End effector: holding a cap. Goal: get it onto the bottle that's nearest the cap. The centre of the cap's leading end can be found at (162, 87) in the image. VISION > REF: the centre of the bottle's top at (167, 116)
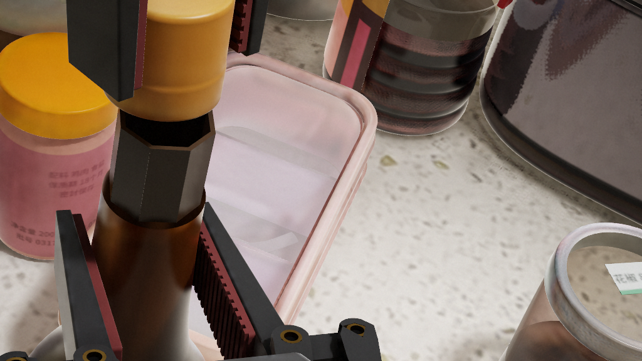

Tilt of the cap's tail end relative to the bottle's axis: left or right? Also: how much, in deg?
Left, 3°

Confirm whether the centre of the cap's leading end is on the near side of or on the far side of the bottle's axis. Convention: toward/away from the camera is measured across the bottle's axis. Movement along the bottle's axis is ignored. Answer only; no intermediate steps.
Far side

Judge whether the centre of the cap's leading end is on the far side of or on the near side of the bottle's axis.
Far side

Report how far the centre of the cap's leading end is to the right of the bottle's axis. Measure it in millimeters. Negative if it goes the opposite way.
-2.7

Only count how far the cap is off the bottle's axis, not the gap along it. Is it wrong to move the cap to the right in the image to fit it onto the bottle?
No

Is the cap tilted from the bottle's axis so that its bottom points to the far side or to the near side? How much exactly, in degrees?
Near side, 6°

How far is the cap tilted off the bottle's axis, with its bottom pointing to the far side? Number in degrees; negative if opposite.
-6

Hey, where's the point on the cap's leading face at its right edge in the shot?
(221, 95)

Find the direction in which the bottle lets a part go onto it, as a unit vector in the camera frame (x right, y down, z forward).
[-0.22, 0.71, 0.67]

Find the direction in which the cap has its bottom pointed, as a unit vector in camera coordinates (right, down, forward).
[-0.16, 0.78, 0.60]

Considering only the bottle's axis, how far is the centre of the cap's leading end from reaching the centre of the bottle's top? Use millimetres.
7.4 mm

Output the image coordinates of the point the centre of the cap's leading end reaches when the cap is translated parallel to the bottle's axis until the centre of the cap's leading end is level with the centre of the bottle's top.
(158, 108)

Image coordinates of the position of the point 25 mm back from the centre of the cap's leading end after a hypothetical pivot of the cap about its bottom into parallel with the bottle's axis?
(174, 15)
